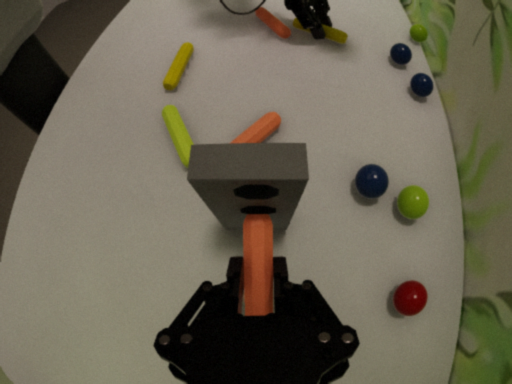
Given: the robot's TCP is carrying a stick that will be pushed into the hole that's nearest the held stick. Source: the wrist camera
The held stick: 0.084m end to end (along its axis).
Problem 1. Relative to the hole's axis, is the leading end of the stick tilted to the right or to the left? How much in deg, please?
1° left
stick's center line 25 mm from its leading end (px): (258, 252)
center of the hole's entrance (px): (258, 210)

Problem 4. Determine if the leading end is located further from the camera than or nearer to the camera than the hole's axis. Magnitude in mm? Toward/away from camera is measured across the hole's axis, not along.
Hard to tell from this view: somewhere between 11 mm nearer and 0 mm. A closer look or another angle would help.
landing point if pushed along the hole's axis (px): (257, 209)
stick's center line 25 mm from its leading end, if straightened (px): (257, 252)
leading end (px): (257, 214)
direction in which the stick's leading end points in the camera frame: [-0.01, -1.00, 0.09]
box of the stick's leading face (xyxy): [245, 214, 269, 214]

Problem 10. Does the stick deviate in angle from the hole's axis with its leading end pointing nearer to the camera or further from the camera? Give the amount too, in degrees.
14° nearer

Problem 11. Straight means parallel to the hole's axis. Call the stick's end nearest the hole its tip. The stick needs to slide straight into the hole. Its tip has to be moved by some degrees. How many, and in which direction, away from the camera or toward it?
14 degrees, away from the camera.
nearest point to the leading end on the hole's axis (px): (258, 214)
